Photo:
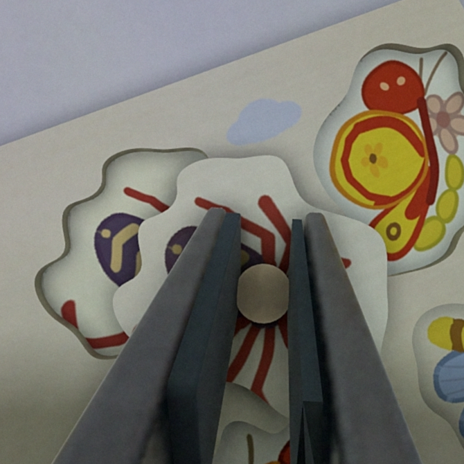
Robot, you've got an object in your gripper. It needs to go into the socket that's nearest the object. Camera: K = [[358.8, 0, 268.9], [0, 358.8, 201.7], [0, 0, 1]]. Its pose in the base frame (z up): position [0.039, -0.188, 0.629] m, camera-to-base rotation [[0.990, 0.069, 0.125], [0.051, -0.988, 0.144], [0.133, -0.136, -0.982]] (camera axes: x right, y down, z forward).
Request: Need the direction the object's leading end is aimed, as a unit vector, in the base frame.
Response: [0.14, 0.01, -0.99]
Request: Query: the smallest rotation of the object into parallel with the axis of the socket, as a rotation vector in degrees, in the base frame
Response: [0, 8, 0]
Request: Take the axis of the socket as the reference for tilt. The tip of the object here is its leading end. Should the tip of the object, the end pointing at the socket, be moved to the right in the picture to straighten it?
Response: No
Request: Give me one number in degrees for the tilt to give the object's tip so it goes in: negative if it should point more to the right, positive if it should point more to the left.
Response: +7.9°
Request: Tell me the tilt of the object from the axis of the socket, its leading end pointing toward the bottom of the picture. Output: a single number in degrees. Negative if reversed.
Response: -0.1
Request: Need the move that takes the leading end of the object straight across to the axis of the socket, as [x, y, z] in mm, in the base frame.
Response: [-20.2, 3.6, 0.0]
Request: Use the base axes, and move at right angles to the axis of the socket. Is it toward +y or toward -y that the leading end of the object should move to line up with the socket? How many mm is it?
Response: 4 mm +y
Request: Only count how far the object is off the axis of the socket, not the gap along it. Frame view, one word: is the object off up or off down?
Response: down
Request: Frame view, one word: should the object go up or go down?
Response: up
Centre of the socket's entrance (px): (175, 264)
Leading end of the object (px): (253, 284)
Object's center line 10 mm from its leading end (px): (251, 288)
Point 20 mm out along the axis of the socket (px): (163, 267)
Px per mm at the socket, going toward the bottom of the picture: 3.9
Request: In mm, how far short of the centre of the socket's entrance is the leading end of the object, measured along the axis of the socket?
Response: Can't tell exactly from nearly end-on: roughly 0 to 10 mm. A side view would help.
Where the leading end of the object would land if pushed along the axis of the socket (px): (251, 281)
